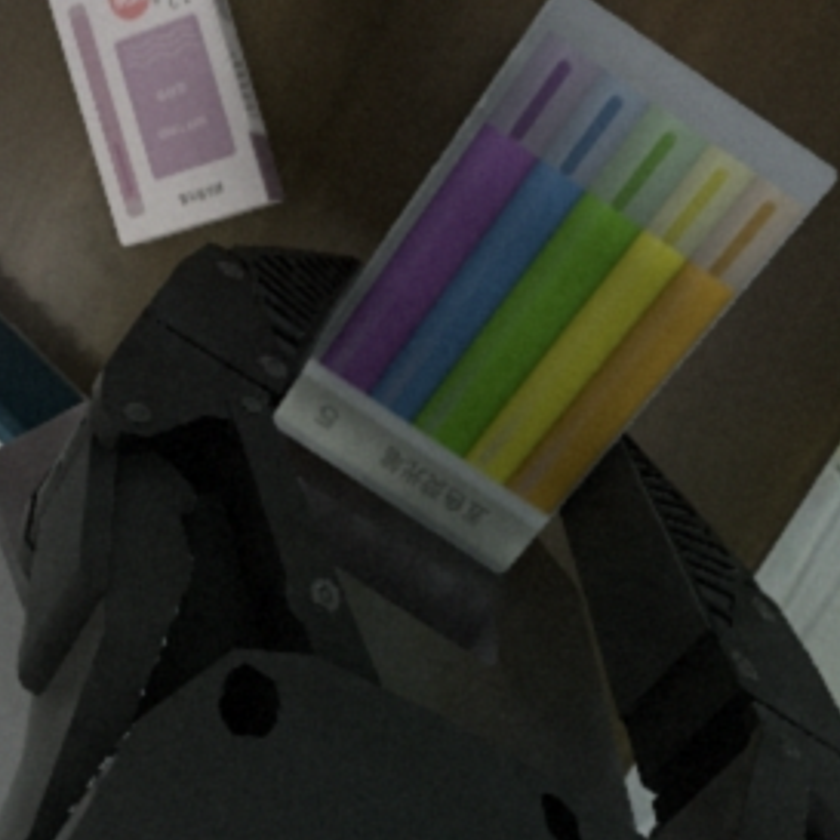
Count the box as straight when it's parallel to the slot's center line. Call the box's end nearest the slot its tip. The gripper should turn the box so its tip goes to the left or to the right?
So the tip goes to the right.
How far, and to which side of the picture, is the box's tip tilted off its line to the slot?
6° to the left
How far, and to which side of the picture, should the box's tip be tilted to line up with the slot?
6° to the right
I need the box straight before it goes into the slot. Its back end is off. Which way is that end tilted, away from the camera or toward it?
Toward the camera.
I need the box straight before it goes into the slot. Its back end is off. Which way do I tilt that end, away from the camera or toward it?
Away from the camera.
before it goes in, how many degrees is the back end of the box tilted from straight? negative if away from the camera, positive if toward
+3°
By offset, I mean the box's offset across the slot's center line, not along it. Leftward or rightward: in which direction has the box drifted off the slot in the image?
Rightward
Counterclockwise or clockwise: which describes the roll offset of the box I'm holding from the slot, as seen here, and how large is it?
Counterclockwise, 7°.
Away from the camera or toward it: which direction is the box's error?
Away from the camera.
